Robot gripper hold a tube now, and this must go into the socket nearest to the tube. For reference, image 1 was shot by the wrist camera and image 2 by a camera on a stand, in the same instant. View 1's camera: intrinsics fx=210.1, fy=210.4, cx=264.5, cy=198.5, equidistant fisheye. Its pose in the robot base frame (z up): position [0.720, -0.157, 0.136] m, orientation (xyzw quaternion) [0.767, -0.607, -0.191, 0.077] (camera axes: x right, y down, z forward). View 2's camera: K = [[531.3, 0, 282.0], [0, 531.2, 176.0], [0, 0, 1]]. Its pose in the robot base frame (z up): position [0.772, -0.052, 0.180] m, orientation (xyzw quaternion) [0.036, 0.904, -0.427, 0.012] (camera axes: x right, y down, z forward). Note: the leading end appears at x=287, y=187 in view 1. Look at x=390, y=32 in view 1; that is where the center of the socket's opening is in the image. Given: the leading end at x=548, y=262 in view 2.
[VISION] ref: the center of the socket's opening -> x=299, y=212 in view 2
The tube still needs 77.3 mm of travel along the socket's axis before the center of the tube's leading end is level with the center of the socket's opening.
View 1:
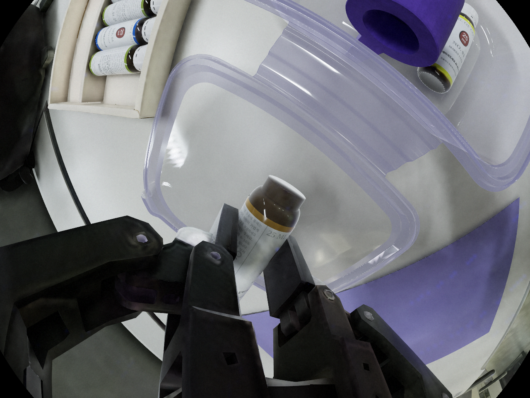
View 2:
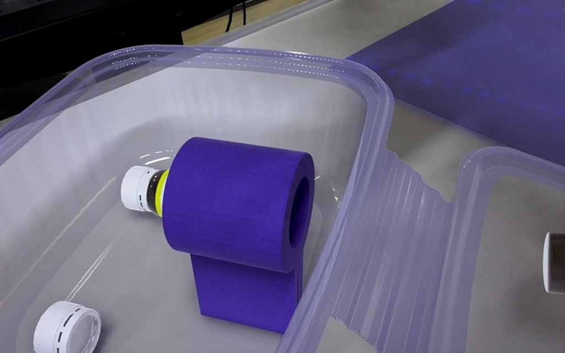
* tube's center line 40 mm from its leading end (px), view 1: x=242, y=256
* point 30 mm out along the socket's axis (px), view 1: x=354, y=87
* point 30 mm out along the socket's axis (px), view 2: x=390, y=228
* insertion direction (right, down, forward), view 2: [-0.95, -0.15, 0.26]
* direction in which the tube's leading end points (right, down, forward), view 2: [-0.95, -0.04, 0.30]
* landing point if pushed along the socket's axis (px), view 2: x=300, y=218
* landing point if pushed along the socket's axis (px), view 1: x=389, y=36

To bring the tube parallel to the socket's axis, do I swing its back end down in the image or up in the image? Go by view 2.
down

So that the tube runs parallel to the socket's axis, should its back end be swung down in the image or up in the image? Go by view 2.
down

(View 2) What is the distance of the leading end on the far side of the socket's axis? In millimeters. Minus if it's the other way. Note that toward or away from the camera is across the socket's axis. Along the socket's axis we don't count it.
3

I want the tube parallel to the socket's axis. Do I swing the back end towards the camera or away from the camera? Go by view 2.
away

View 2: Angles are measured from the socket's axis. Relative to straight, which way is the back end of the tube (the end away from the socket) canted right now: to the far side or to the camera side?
Camera side

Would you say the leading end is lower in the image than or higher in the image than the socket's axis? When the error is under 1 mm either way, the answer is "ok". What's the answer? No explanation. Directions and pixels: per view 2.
lower

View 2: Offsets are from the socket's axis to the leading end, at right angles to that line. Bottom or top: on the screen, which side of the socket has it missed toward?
bottom
